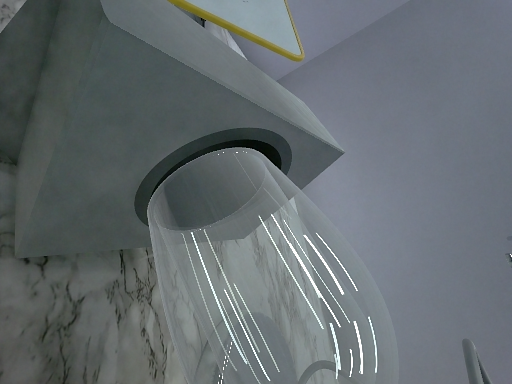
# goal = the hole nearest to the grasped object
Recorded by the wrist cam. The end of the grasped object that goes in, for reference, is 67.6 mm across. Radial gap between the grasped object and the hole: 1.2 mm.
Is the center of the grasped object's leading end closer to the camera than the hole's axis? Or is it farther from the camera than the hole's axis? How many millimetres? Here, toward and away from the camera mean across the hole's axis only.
Closer, 11.7 mm
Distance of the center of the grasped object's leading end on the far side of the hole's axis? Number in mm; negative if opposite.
-11.7
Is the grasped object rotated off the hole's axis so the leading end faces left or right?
Left
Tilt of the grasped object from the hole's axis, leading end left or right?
Left
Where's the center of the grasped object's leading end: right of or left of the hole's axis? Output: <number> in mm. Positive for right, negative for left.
-4.3
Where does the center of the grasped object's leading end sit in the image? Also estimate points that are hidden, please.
(214, 195)
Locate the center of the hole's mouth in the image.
(221, 190)
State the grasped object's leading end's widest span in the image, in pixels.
133 px
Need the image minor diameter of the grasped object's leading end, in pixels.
68 px
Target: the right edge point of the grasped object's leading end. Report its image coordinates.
(269, 166)
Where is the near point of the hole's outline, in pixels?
(204, 148)
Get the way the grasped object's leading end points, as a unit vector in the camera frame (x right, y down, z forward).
[-0.49, -0.75, 0.44]
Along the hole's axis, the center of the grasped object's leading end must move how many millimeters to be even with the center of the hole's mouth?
7.6 mm
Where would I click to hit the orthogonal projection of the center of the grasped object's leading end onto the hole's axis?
(227, 202)
